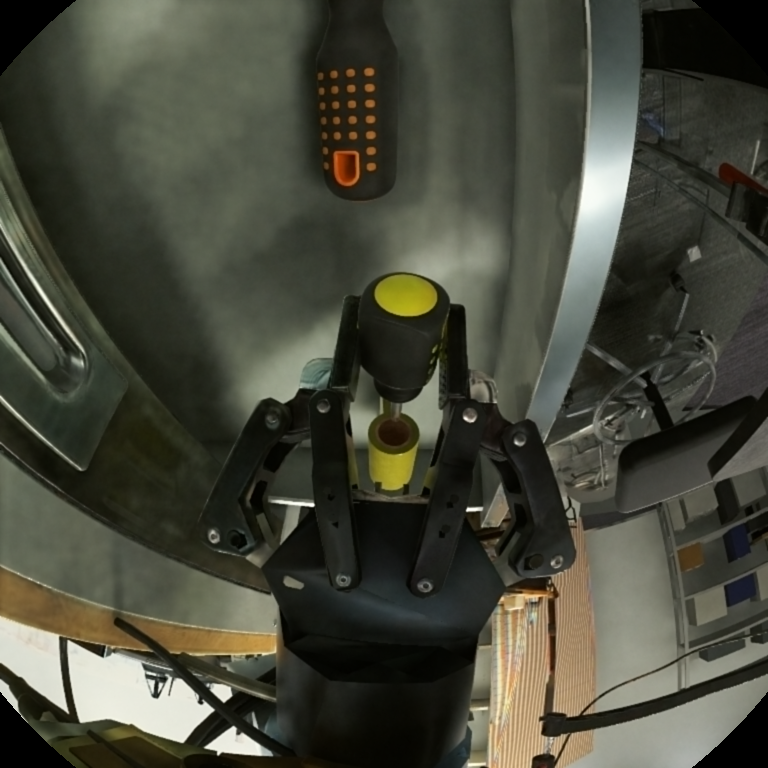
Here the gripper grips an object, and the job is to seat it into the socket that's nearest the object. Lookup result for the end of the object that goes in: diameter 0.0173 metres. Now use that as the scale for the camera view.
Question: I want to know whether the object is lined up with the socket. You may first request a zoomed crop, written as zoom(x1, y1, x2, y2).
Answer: zoom(310, 320, 460, 470)
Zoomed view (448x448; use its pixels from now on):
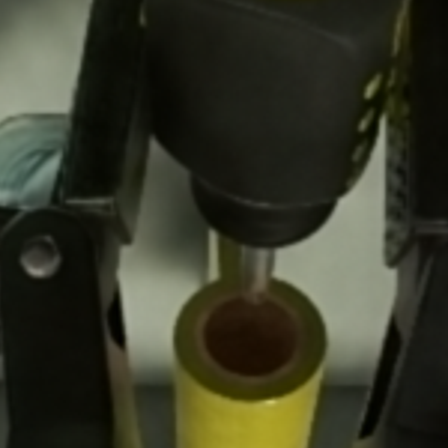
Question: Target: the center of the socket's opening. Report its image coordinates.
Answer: x=250, y=335
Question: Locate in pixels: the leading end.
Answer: x=254, y=301
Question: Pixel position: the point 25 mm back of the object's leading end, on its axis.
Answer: x=259, y=239
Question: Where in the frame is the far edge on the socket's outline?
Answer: x=254, y=296
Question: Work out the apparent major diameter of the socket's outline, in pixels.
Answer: 94 px
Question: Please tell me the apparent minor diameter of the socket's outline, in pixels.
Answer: 79 px
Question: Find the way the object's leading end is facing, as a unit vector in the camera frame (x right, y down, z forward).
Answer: [-0.01, 0.53, 0.85]
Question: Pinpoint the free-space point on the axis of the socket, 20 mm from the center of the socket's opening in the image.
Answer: x=255, y=279
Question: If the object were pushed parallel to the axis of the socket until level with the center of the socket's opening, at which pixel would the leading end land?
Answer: x=251, y=337
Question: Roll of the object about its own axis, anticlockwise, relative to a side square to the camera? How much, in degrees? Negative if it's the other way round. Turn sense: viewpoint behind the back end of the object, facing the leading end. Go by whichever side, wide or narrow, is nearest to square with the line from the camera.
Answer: -4
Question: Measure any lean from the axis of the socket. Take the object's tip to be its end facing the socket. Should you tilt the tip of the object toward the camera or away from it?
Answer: toward
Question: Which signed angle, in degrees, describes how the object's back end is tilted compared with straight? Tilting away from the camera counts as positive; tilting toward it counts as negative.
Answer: -8°
